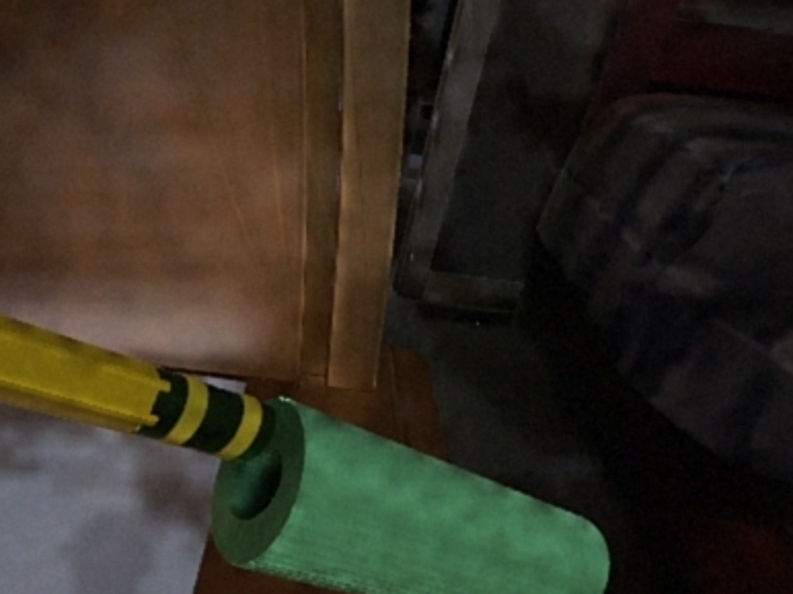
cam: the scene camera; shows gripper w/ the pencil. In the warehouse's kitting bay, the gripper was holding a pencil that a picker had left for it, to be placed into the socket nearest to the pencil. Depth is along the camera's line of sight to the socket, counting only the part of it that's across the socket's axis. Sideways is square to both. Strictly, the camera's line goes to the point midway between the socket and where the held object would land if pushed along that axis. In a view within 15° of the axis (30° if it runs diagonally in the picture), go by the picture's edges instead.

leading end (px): x=261, y=433
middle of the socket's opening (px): x=253, y=482
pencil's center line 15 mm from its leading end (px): x=137, y=397
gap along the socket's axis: 2.1 mm
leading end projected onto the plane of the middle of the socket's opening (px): x=277, y=439
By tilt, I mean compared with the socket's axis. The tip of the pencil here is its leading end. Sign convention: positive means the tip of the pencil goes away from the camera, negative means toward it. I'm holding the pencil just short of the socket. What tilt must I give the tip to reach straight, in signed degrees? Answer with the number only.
-7
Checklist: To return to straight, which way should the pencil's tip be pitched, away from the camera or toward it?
The tip should be pitched 7° toward the camera.
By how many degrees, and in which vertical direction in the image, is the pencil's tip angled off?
3° up
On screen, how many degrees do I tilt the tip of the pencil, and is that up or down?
3°, down
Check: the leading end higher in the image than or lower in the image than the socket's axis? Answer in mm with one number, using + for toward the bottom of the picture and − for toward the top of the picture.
-5.1
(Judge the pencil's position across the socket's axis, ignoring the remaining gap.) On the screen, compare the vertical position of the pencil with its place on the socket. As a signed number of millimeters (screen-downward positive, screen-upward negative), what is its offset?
-5.1 mm
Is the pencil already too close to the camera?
Yes
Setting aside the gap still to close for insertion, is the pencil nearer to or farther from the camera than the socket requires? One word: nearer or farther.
nearer
